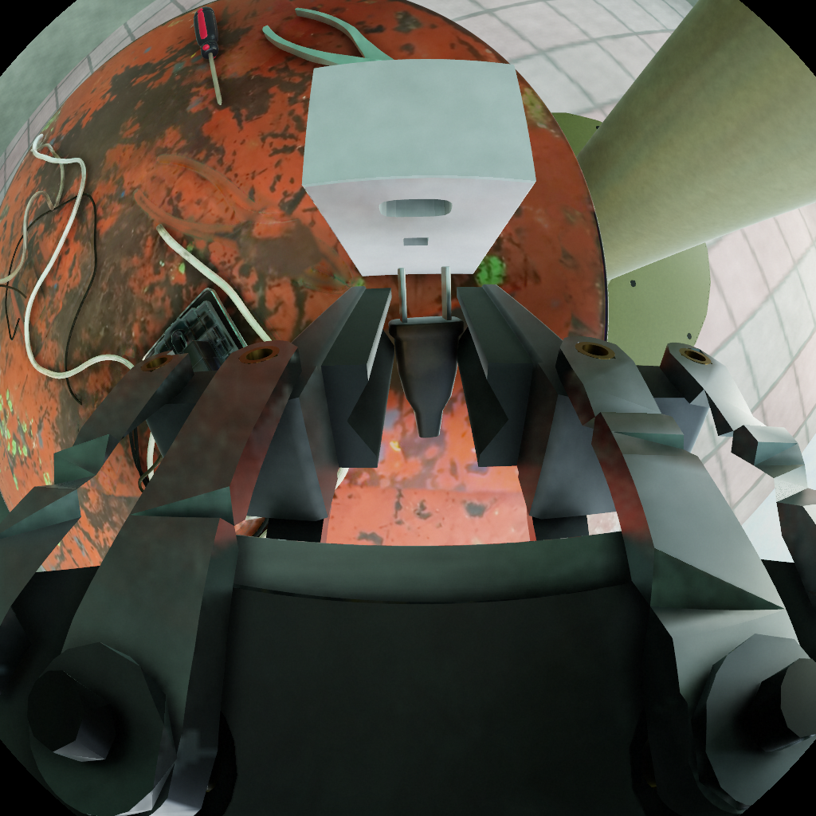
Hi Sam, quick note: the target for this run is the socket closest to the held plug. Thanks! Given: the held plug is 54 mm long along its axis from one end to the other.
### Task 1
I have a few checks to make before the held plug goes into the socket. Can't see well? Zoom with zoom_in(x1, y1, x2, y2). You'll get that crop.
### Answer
zoom_in(210, 130, 630, 550)
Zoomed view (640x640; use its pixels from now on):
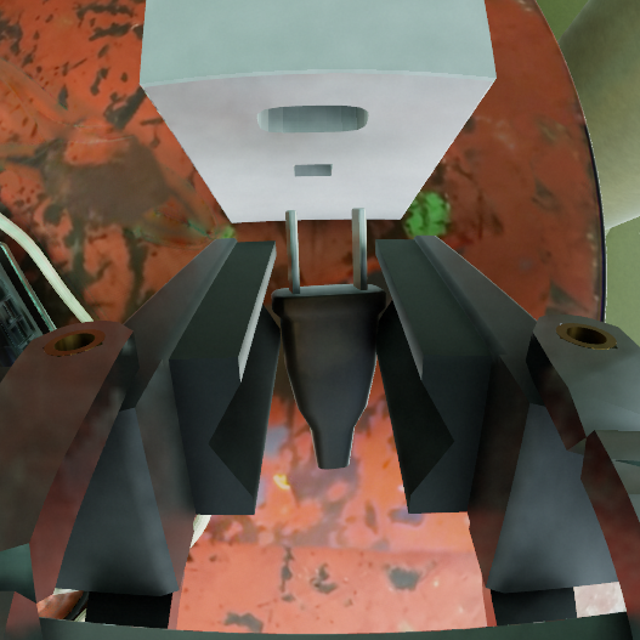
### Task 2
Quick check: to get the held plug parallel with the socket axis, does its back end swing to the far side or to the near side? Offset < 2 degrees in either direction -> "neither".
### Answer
Near side
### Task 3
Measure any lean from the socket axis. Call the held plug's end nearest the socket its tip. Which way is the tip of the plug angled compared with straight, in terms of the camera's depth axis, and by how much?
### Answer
Toward the camera, 15°
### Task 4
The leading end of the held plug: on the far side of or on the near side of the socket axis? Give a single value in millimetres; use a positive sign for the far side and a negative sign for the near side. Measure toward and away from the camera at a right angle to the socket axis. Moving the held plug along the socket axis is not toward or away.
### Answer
-4.4
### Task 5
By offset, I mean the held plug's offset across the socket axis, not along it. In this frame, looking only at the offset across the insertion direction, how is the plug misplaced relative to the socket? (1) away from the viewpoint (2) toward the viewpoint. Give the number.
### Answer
2
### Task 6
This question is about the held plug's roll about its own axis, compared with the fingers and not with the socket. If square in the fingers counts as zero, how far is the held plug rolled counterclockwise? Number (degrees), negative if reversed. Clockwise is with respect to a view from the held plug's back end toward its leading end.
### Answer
-10
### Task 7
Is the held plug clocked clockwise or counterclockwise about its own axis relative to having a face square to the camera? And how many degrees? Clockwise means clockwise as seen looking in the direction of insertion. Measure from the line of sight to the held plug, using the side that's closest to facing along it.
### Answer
11 degrees clockwise
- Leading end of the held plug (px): [324, 208]
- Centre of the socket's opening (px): [312, 119]
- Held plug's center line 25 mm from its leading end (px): [329, 333]
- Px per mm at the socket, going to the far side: 1.9
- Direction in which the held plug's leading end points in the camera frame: [-0.04, -0.92, -0.38]
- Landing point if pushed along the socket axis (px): [321, 110]
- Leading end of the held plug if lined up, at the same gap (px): [315, 214]
